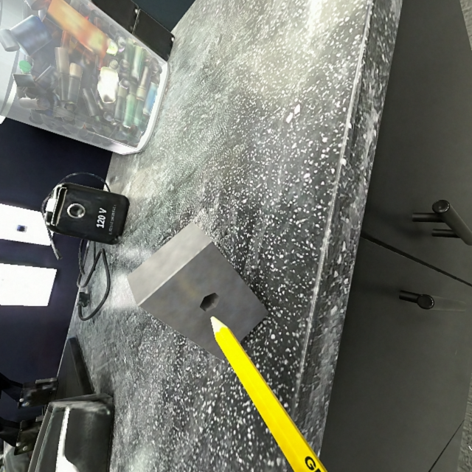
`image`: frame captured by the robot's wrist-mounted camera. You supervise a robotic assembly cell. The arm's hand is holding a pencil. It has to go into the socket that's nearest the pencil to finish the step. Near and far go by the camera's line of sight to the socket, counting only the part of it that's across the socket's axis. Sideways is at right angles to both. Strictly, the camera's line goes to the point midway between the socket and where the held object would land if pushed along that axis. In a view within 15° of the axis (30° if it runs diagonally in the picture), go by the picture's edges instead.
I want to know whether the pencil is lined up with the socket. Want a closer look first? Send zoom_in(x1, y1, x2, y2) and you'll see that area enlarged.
zoom_in(160, 270, 280, 390)
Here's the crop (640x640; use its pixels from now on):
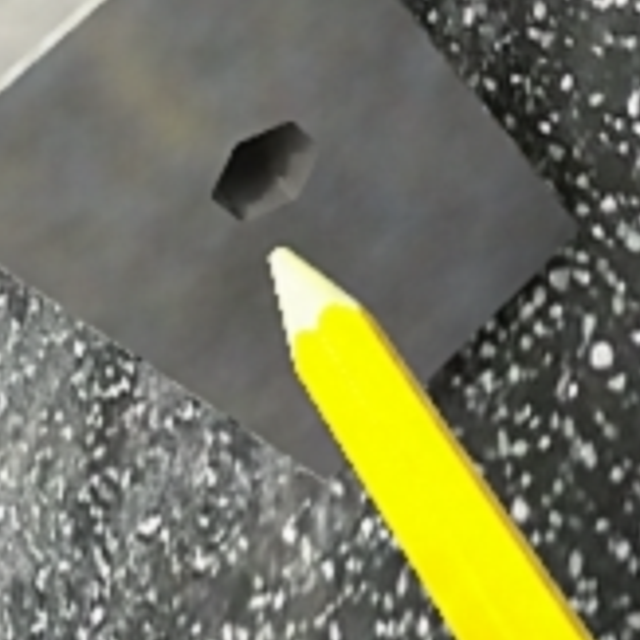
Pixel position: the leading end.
(277, 253)
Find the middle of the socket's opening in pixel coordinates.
(267, 172)
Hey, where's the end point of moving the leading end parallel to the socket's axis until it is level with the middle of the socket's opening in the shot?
(247, 209)
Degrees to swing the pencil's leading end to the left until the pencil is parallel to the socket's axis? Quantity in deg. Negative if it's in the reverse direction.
1
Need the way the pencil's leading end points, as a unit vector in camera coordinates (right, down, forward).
[-0.50, -0.41, 0.76]
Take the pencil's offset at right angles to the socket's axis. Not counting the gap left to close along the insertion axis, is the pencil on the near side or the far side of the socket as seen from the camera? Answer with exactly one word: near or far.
far
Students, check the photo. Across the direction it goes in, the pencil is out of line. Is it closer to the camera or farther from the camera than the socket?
Farther
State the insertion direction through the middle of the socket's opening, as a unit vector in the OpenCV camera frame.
[-0.52, -0.41, 0.75]
